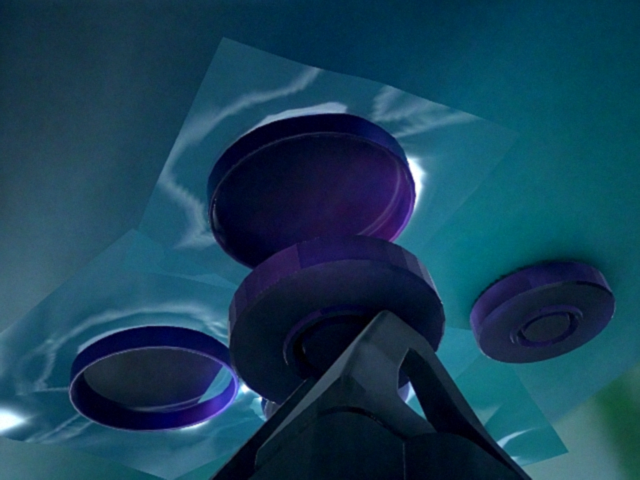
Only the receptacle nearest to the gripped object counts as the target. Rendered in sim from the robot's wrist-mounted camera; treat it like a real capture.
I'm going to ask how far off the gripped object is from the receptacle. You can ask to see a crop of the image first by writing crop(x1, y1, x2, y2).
crop(140, 50, 530, 440)
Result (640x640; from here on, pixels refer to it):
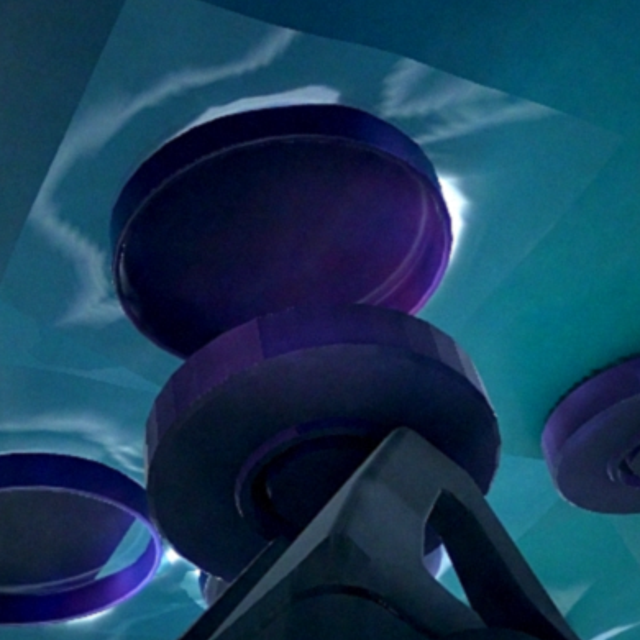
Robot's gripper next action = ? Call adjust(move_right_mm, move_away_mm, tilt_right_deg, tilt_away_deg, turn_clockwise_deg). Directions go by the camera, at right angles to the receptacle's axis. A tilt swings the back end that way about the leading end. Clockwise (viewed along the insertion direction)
adjust(0.0, 0.1, -2, 9, 0)
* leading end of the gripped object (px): (315, 428)
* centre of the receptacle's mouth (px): (284, 267)
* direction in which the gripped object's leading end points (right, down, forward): [-0.15, -0.64, 0.76]
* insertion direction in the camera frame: [-0.14, -0.75, 0.65]
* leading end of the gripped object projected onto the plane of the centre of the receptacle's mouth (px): (284, 266)
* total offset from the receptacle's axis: 0.1 mm
